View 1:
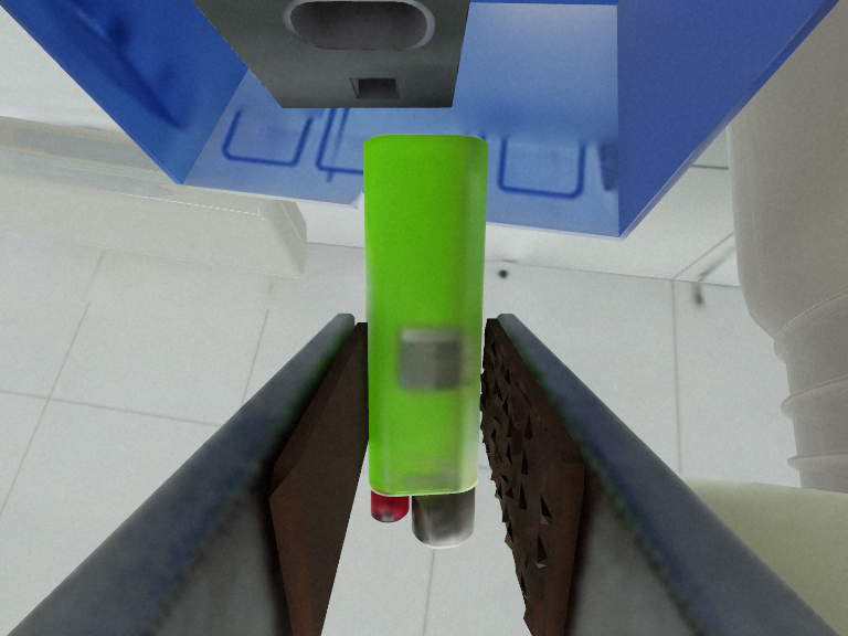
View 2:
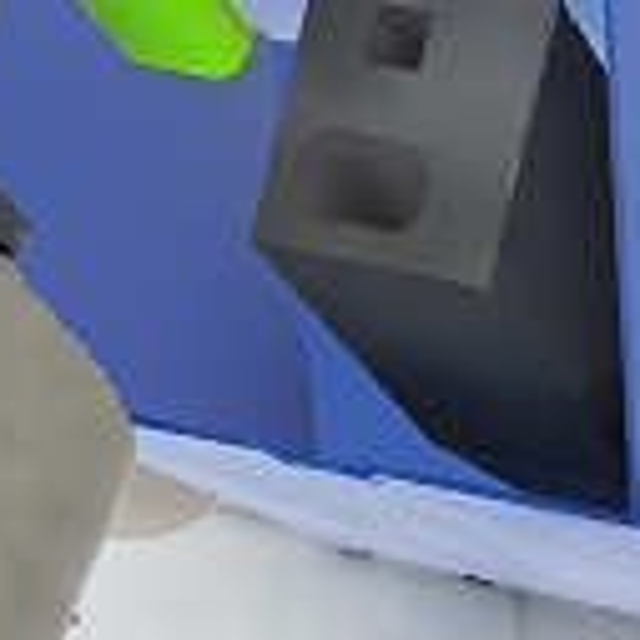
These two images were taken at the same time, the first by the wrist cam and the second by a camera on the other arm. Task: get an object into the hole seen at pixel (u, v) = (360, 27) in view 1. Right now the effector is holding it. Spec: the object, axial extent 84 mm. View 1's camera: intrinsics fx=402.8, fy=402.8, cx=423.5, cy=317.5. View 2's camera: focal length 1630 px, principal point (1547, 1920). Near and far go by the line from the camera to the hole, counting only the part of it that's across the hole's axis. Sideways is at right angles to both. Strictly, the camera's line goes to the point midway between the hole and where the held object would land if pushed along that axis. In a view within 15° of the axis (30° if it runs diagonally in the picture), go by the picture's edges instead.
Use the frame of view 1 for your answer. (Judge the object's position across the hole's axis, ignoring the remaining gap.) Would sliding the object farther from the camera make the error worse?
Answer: No
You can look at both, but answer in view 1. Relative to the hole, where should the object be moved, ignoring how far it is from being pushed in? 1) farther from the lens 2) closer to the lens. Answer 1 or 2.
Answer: 1
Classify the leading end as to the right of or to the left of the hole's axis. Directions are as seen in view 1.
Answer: Right
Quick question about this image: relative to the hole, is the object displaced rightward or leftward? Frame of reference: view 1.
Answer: It's displaced rightward.
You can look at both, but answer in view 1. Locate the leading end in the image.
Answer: (425, 139)
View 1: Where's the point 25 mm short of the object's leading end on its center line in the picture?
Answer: (425, 264)
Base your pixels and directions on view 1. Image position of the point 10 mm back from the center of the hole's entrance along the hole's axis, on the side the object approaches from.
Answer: (361, 80)
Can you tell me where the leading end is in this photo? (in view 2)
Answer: (194, 40)
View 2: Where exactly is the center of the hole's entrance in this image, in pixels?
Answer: (364, 180)
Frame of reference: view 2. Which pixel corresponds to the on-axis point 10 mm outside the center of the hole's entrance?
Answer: (317, 122)
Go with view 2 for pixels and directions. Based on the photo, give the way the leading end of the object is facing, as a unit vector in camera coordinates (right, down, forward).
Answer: [0.11, -0.02, 0.99]
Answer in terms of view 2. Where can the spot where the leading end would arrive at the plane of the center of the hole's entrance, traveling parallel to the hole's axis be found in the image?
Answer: (303, 171)
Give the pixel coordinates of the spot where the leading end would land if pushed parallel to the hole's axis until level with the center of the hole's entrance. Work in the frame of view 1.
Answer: (425, 25)
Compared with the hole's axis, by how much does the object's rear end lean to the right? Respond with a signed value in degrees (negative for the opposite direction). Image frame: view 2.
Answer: 0
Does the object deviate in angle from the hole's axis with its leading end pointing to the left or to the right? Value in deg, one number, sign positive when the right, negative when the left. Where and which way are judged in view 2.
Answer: 0
